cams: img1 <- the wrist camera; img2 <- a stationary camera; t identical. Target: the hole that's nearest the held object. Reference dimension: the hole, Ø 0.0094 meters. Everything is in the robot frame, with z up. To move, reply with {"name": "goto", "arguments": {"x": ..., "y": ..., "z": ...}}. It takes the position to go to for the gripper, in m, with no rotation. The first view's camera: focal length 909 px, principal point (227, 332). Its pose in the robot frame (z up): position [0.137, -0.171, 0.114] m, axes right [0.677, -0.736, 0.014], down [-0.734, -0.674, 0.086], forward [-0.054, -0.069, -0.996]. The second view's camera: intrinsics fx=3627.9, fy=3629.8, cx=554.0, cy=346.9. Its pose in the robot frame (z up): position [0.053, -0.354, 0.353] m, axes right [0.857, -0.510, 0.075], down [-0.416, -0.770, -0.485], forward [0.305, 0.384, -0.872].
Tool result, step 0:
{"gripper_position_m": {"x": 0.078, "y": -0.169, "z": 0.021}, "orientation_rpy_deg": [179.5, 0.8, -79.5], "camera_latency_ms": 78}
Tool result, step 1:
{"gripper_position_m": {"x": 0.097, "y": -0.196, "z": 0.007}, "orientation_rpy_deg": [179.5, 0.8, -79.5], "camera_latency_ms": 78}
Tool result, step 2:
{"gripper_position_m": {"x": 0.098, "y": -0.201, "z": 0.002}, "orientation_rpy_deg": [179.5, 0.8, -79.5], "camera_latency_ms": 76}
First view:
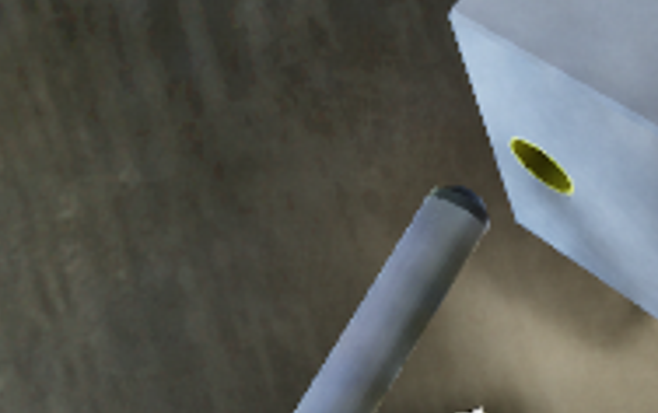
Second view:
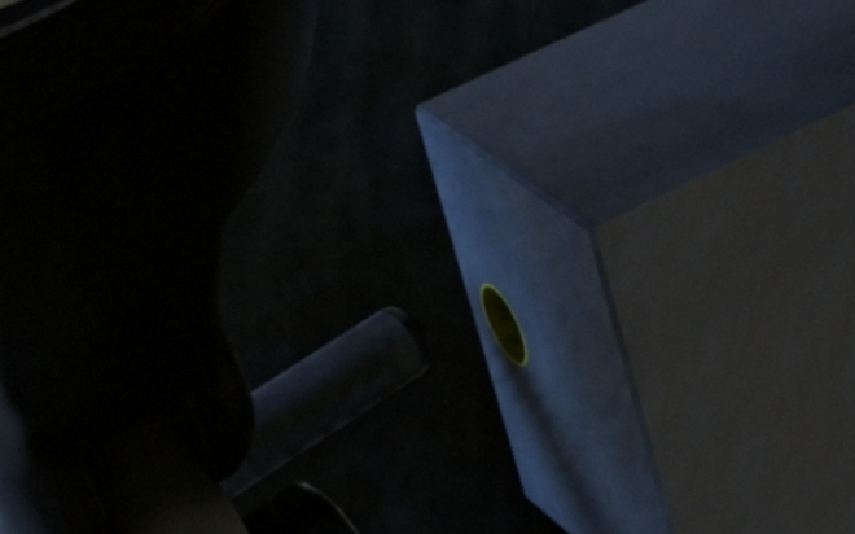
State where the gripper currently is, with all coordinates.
{"x": 0.098, "y": -0.201, "z": 0.002}

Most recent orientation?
[179.5, 0.8, -79.5]

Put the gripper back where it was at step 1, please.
{"name": "goto", "arguments": {"x": 0.097, "y": -0.196, "z": 0.007}}
